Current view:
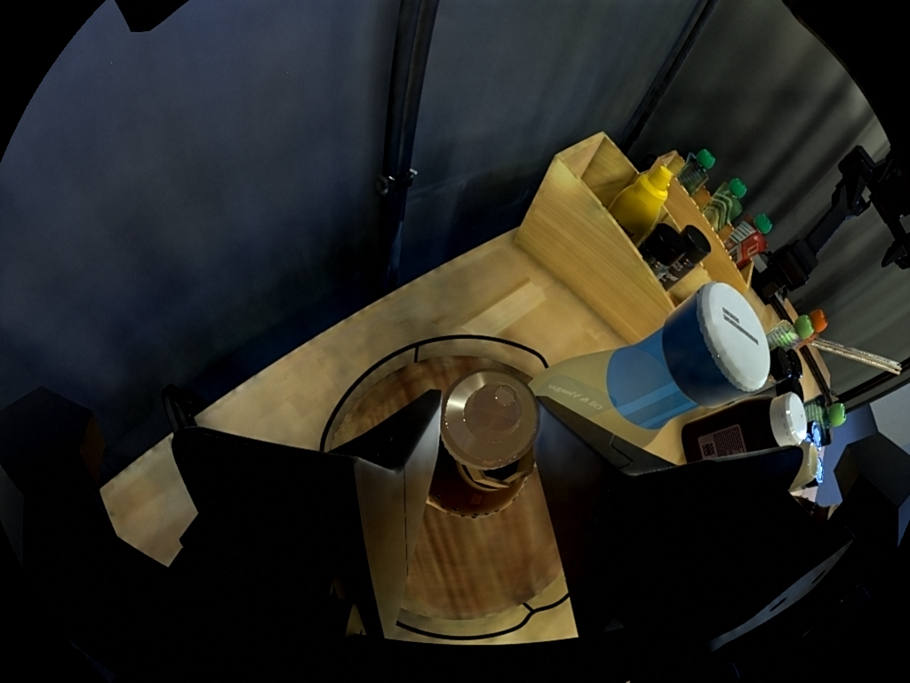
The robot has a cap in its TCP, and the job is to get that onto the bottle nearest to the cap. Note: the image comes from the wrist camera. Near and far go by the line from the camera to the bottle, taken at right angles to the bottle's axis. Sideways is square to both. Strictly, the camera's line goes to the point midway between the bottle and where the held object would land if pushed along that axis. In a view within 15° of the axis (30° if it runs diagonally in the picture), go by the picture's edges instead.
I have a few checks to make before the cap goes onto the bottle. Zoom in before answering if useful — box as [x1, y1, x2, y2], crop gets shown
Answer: [340, 290, 580, 530]
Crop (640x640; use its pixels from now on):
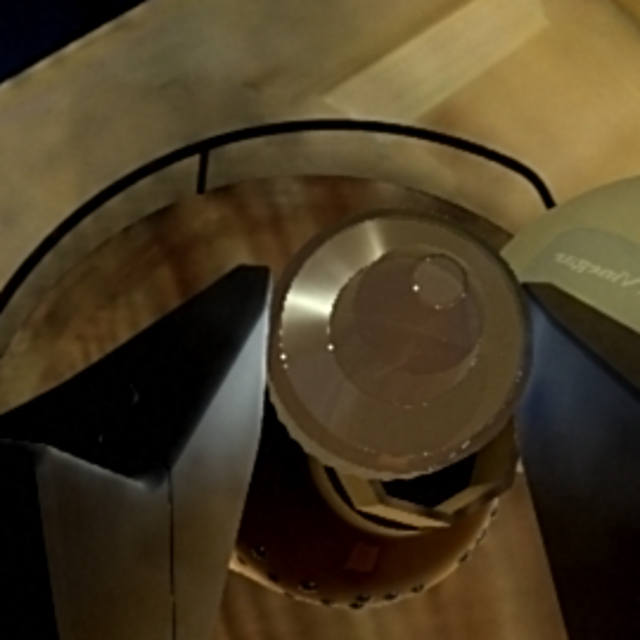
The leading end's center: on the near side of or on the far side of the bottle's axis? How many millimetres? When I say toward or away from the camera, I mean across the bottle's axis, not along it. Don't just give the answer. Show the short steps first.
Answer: Leading end at [385, 360], bottle at [439, 429]
Gap along the axis ≈ 2.8 mm
Pushed straight on, it lands at [379, 364]
Its miss has a component of 23.0 px to the near side
Scale that way ≈ 7.36 px/mm
Offset = 23.0 / 7.36 = 3.1 mm
So: 3.1 mm to the near side
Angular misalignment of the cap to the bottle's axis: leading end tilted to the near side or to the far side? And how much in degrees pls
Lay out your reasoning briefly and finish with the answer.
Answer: Leading end at [385, 360]
30 mm back along its center line: [423, 304]
If it were straight, that would be at [471, 298]
The difference has a component of 43.7 px to the near side
At about 9.67 px/mm, that's 43.7 / 9.67 = 4.5 mm
Its tail end leans asin(4.5 / 30) = 9° that way, so its leading end points to the far side
So: 9° to the far side
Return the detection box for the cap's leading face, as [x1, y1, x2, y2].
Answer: [264, 245, 503, 480]
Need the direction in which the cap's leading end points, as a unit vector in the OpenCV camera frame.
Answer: [-0.03, 0.41, 0.91]
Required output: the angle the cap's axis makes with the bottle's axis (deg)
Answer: 9
